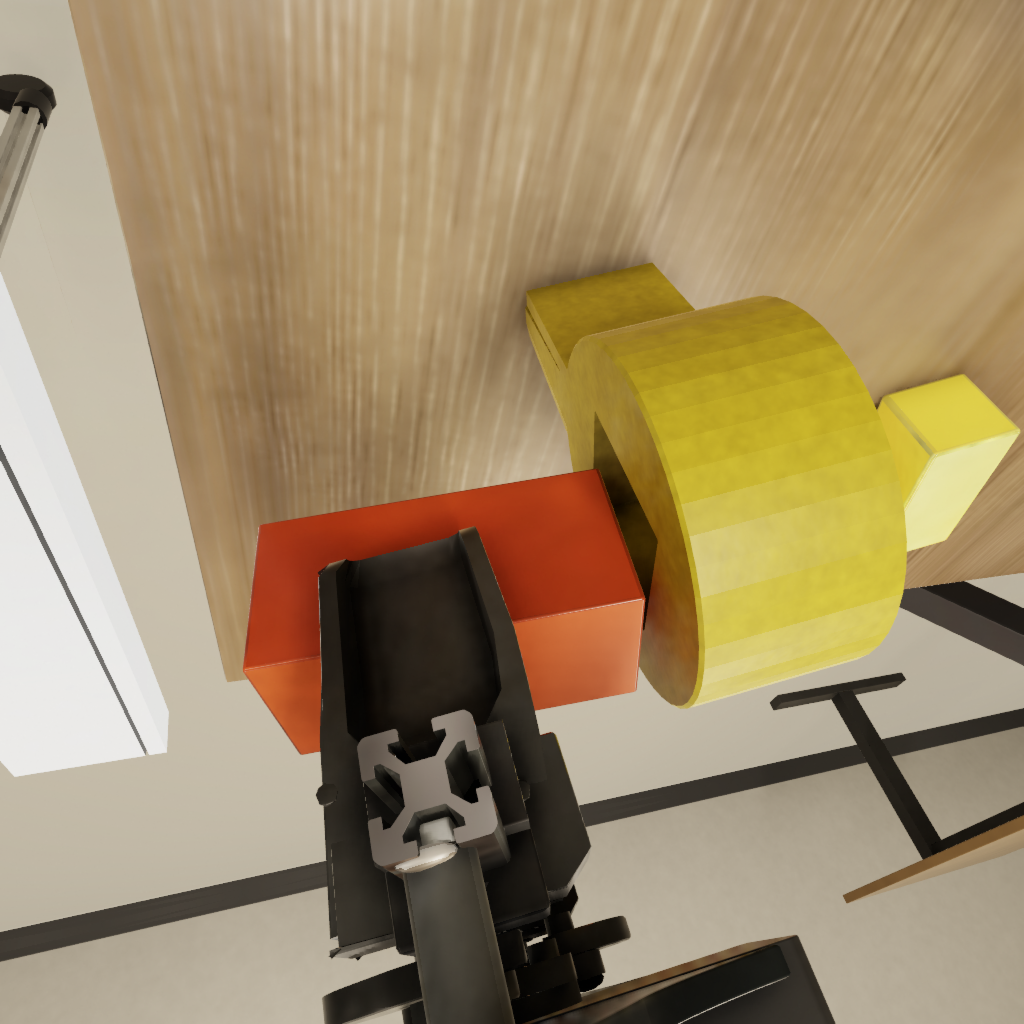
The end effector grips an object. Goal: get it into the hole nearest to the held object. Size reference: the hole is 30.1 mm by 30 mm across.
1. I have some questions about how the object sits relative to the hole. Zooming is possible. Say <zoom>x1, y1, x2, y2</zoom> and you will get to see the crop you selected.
<zoom>160, 280, 790, 910</zoom>
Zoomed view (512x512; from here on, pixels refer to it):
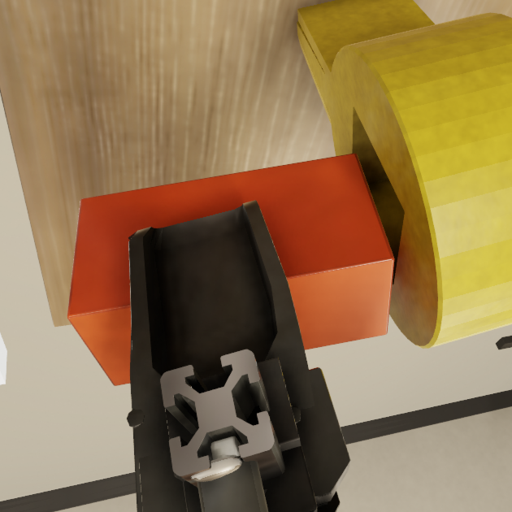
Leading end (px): (372, 244)
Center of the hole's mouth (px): (373, 198)
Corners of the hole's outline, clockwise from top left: (352, 105), (404, 211), (393, 286), (351, 188)
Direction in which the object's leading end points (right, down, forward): [0.98, -0.17, 0.05]
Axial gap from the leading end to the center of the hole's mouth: 3 mm
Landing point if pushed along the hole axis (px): (387, 240)

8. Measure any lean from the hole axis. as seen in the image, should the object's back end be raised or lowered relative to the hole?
it should be lowered.

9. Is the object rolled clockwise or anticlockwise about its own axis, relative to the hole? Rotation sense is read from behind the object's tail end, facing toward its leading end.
Anticlockwise

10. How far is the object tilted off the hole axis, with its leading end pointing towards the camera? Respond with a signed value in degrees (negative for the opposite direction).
2

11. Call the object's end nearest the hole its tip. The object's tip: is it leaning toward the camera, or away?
toward

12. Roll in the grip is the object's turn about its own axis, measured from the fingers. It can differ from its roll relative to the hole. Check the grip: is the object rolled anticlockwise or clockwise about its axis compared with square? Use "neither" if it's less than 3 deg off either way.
Anticlockwise

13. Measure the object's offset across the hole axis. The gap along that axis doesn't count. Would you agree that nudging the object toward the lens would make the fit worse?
Yes
